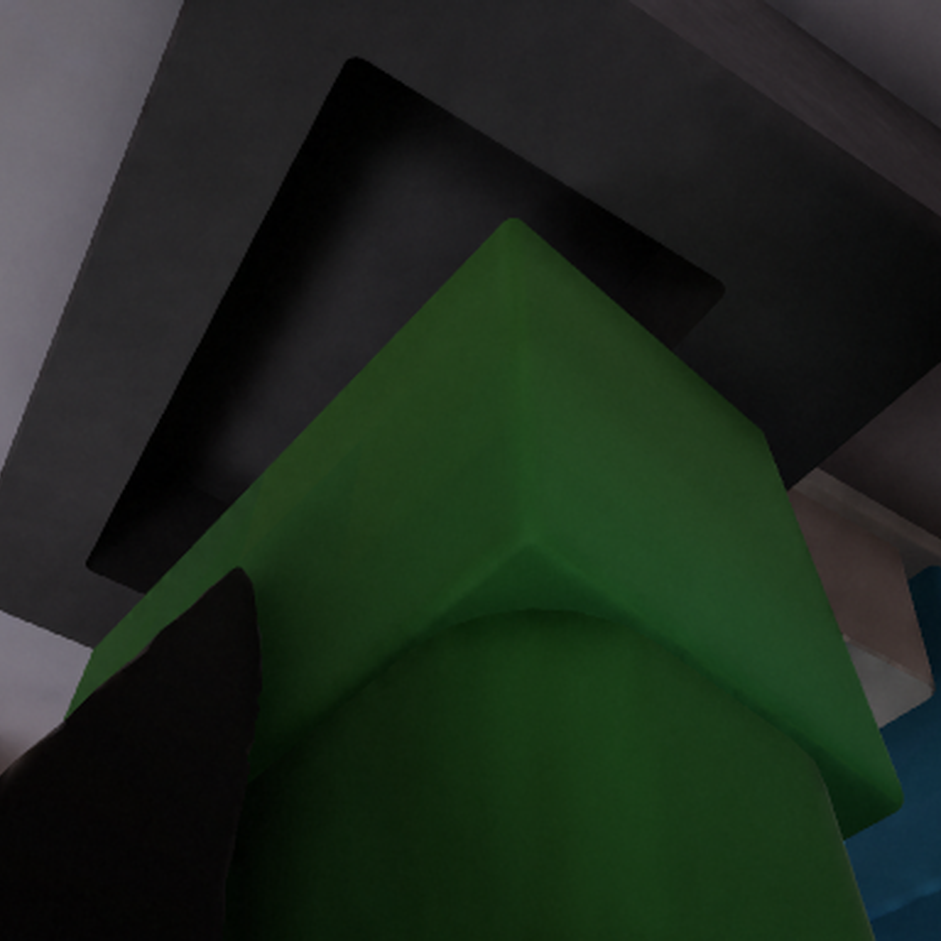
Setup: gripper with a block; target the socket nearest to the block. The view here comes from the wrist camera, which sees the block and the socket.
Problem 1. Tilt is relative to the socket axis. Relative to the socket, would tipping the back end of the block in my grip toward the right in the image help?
No

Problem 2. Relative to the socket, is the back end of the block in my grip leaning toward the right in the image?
Yes

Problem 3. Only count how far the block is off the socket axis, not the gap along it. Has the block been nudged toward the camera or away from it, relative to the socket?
Away from it

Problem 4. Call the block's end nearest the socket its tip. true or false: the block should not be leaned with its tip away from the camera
true

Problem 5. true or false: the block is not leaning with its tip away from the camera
false

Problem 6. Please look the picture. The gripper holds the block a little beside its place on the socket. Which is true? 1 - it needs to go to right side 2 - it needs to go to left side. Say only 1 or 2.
2

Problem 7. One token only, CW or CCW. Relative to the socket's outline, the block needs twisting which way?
CCW

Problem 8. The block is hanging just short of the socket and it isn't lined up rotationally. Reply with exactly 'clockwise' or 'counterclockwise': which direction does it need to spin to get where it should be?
counterclockwise
